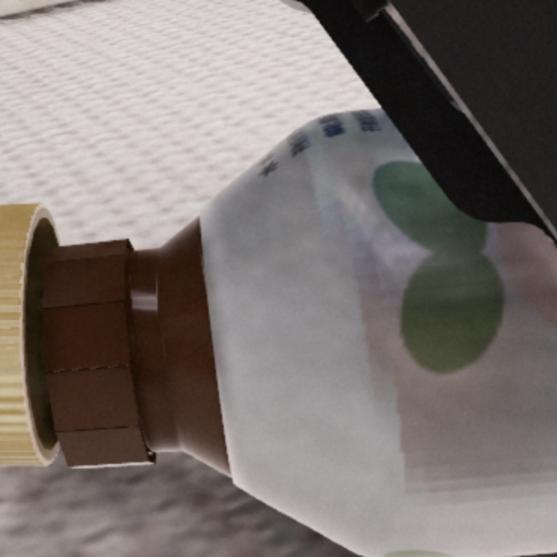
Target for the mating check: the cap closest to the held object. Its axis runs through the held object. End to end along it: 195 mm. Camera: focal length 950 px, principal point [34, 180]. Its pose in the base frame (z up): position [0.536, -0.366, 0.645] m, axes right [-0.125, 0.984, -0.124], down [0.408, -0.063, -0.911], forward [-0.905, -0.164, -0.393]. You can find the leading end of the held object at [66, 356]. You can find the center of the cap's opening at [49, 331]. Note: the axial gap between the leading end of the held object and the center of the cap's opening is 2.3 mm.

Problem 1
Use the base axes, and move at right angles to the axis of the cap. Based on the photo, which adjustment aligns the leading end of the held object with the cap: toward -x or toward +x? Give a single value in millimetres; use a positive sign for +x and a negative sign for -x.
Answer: -0.9
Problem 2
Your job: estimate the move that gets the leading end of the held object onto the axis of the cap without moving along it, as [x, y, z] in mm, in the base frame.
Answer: [-0.9, 0.0, 3.8]
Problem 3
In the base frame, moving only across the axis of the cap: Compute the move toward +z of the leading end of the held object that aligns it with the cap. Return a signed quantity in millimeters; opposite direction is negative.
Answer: 3.8
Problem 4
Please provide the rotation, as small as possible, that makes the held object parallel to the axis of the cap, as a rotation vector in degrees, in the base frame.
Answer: [-4, 0, -1]
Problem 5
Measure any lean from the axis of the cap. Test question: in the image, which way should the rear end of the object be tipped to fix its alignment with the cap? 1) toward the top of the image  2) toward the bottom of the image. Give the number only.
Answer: 2
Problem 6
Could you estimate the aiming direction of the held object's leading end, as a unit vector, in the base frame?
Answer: [-0.01, -1.00, -0.07]
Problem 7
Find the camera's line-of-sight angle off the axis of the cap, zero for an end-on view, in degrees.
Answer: 79 degrees
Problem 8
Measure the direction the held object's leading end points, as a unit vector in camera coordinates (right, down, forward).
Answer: [-0.97, 0.13, 0.20]
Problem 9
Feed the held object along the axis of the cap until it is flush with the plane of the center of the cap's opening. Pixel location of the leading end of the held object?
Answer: [51, 356]
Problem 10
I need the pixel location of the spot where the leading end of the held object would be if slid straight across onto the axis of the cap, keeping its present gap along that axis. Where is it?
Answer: [64, 331]
